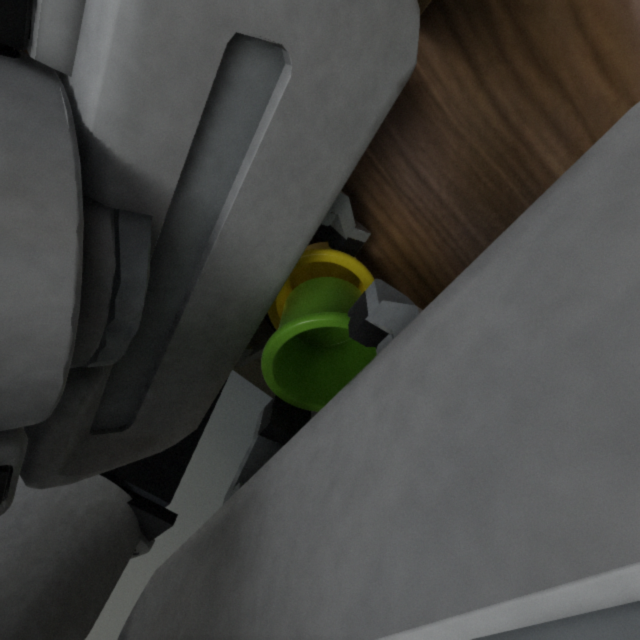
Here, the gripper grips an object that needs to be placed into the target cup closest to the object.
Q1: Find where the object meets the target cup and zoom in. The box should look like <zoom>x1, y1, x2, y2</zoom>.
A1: <zoom>220, 230, 400, 410</zoom>
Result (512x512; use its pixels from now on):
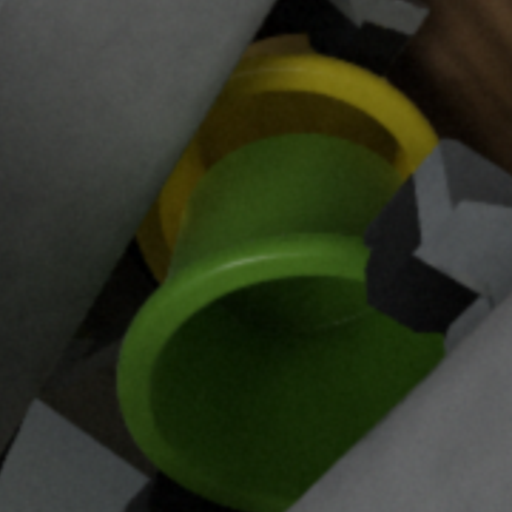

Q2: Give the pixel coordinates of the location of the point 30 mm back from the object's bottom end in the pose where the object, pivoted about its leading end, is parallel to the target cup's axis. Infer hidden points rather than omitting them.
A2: (293, 341)

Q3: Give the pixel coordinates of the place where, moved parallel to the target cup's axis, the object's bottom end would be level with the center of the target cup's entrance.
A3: (301, 223)

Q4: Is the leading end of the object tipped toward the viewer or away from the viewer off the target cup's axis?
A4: Toward

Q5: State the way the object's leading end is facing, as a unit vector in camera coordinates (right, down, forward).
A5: [-0.01, -0.60, 0.80]

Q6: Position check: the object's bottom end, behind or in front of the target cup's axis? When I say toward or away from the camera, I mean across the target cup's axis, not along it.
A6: Behind

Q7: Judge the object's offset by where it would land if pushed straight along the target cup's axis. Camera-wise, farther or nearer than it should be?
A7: Farther

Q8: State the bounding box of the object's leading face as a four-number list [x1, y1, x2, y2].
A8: [180, 131, 420, 328]

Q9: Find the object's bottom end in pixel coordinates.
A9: (300, 237)

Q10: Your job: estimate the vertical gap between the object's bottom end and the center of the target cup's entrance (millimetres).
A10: 5.1 mm

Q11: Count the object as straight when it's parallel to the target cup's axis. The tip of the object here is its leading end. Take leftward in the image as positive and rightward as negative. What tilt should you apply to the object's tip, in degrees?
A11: -4°

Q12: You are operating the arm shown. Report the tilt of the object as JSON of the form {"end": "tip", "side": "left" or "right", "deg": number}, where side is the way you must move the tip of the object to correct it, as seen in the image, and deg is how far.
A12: {"end": "tip", "side": "right", "deg": 4}

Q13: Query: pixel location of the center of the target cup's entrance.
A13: (290, 217)

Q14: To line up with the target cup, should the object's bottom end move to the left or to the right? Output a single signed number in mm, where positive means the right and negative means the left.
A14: -2.0

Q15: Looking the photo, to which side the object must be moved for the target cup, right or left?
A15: Left
